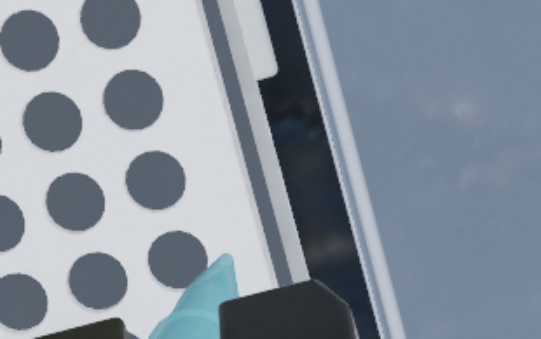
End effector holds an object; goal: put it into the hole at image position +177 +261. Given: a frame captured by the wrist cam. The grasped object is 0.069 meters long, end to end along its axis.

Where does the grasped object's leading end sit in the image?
(226, 259)
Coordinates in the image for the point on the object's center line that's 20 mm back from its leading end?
(215, 288)
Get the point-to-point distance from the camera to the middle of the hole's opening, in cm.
22.8 cm
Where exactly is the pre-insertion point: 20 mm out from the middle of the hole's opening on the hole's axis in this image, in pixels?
(167, 289)
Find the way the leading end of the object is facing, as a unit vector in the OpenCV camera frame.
[0.06, -0.15, 0.99]
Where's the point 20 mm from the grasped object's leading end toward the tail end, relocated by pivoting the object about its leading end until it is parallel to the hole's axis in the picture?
(220, 290)
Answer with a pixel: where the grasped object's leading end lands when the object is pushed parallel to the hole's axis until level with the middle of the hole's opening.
(230, 235)
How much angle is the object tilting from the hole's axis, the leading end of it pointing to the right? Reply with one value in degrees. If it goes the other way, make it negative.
+1.5
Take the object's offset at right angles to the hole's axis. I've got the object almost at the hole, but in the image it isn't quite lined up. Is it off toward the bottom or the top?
top
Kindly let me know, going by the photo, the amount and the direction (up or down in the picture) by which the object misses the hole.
Up, 3 mm
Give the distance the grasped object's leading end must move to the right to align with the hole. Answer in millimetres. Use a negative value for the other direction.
-7
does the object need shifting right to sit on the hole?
no
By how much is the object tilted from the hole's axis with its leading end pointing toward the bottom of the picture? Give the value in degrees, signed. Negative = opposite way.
+0.5
